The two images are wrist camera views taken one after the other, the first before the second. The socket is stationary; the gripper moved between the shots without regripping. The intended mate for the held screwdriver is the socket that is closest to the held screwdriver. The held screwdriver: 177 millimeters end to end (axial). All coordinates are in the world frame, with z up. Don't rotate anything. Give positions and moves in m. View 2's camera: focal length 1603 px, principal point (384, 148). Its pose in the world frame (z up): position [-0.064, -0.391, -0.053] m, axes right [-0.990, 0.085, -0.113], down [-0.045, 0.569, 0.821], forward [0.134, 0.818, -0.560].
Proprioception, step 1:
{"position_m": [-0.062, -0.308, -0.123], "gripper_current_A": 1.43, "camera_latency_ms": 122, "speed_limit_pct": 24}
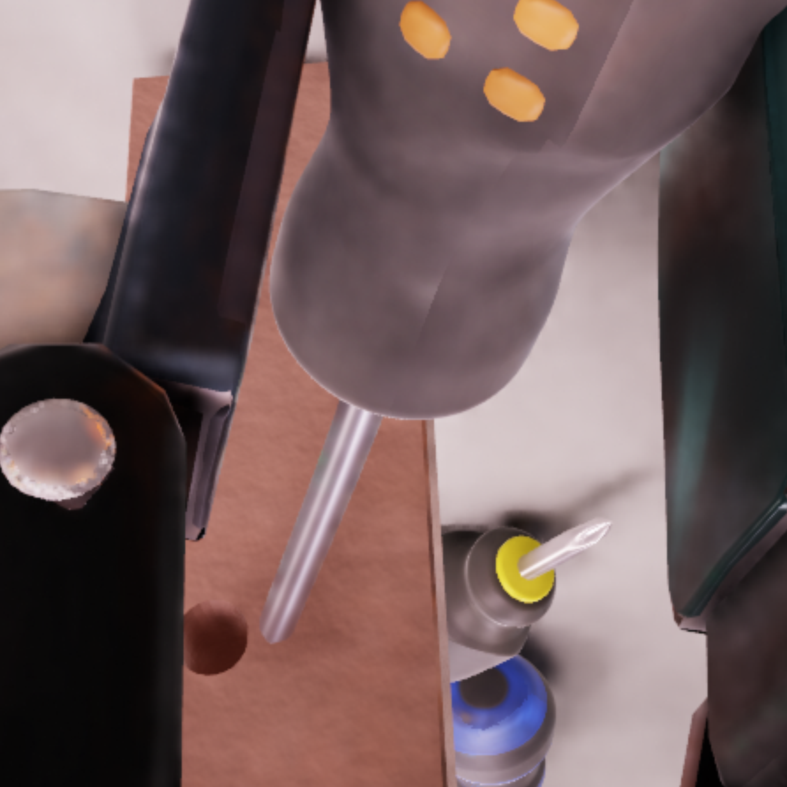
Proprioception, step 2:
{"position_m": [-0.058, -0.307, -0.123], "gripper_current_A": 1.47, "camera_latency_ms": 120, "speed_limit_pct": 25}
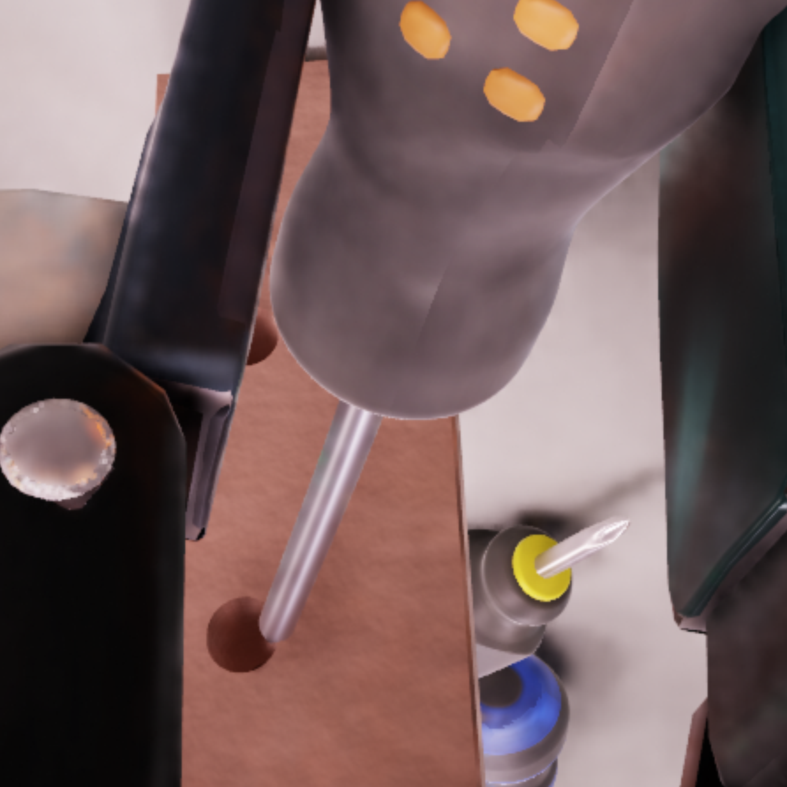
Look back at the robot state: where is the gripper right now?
[-0.058, -0.307, -0.123]
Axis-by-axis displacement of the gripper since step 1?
[0.004, 0.001, 0.000]
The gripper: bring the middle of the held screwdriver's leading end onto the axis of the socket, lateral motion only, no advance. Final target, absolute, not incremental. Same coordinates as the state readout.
[-0.053, -0.307, -0.126]
